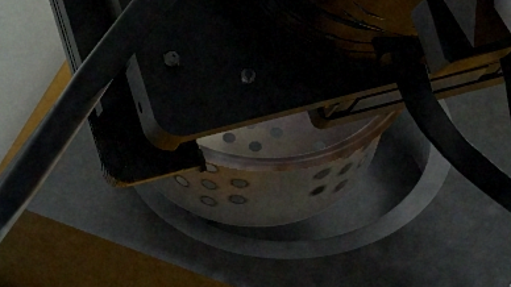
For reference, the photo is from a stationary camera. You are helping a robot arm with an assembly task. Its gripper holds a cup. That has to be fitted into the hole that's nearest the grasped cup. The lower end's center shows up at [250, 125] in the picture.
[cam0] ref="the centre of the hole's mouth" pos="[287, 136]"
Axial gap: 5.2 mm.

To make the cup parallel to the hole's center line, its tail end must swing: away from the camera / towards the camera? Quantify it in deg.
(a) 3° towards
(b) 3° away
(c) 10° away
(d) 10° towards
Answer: c
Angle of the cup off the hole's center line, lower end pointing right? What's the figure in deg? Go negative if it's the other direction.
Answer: -4
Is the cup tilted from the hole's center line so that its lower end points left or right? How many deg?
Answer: left, 4°
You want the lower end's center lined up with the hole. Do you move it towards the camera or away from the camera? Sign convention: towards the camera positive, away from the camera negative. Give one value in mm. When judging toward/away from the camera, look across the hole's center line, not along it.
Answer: -1.2
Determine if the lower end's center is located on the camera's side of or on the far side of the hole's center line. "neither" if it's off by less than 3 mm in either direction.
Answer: neither
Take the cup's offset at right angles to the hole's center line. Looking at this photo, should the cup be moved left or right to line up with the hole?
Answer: It should be moved right.
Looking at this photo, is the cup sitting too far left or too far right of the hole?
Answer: It's sitting too far left.
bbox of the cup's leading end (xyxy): [123, 23, 375, 230]
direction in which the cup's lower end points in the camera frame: [-0.05, 0.60, 0.80]
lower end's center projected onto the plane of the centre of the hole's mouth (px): [250, 140]
